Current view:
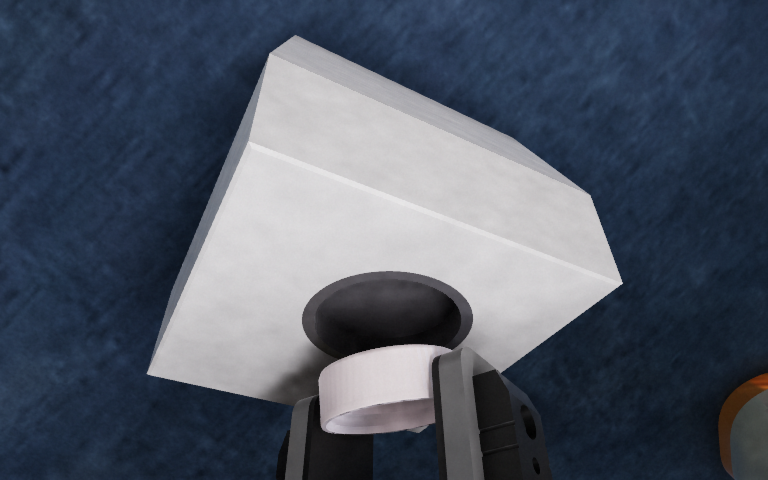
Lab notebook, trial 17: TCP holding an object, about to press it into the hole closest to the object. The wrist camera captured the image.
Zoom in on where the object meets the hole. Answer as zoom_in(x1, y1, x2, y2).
zoom_in(300, 180, 540, 420)
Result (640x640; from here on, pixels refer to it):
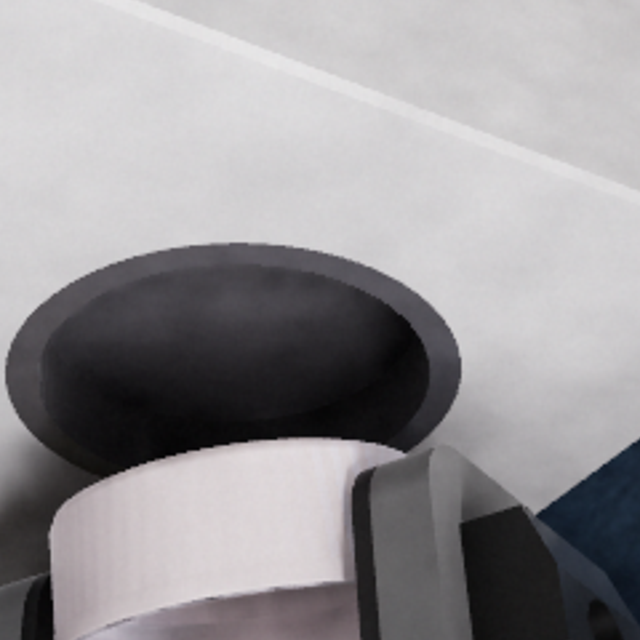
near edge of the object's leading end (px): [242, 436]
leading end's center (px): [236, 497]
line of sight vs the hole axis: 56°
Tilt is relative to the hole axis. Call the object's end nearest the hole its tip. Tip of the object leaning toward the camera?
Yes
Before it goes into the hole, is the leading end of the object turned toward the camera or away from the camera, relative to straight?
toward
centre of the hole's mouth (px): [233, 385]
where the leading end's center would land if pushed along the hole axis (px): [235, 429]
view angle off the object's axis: 74°
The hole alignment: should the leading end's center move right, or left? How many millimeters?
0.1 mm left
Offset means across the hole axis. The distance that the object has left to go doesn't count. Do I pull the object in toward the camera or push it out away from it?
Pull it in toward the camera, 7.0 mm.
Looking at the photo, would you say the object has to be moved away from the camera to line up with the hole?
No
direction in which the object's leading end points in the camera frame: [-0.14, -0.87, 0.48]
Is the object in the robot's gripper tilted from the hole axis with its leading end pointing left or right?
left
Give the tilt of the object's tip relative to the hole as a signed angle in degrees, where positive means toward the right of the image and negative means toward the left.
-7°
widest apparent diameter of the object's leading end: 378 px
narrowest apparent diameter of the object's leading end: 107 px
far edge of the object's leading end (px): [232, 546]
